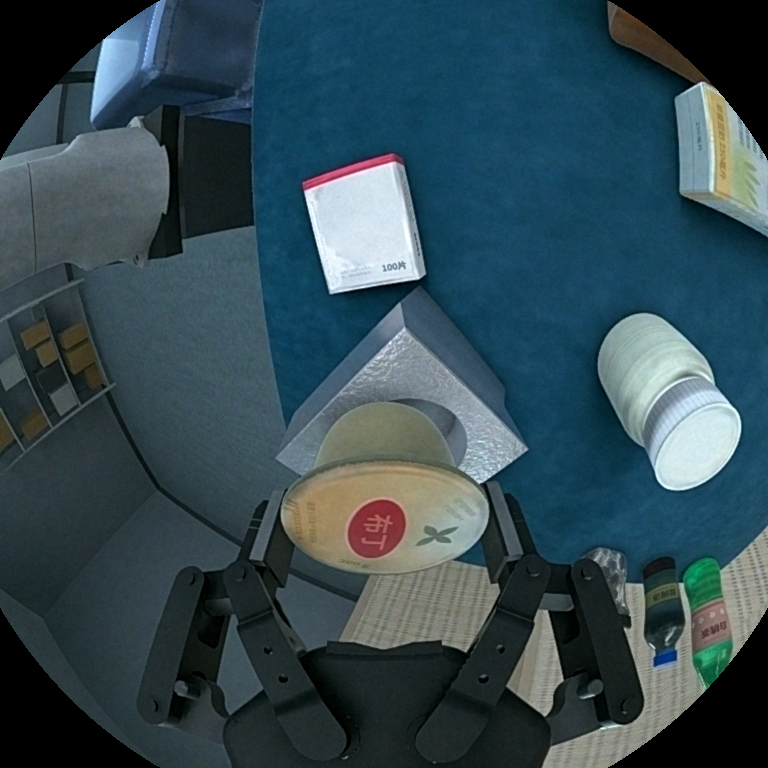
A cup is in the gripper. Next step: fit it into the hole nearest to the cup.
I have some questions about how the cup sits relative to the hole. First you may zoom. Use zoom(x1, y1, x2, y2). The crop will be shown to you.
zoom(190, 310, 490, 610)
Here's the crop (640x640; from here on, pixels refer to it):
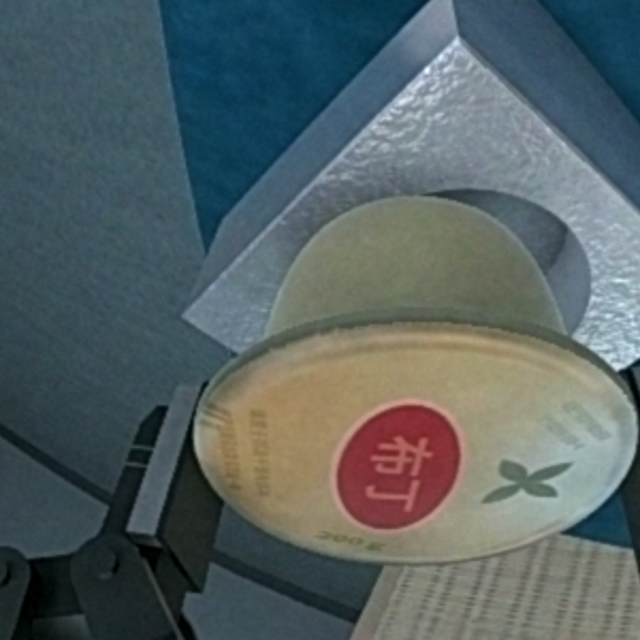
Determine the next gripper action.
Move the cup 11.2 mm right and 7.9 mm away from the camera. Then push it straight in.
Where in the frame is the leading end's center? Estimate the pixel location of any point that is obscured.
[414, 290]
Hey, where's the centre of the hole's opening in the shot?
[462, 300]
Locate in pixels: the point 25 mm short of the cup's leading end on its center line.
[415, 372]
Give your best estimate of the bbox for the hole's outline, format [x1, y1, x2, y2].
[331, 188, 591, 387]
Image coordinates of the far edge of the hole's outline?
[463, 387]
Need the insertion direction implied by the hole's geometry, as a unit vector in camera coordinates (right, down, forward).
[0.00, -0.47, 0.88]
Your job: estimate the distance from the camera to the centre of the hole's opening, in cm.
15.8 cm
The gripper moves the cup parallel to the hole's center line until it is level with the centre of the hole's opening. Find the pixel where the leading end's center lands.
[414, 277]
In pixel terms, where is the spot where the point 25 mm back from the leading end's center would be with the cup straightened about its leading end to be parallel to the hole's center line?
[413, 370]
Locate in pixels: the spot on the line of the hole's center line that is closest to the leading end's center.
[463, 314]
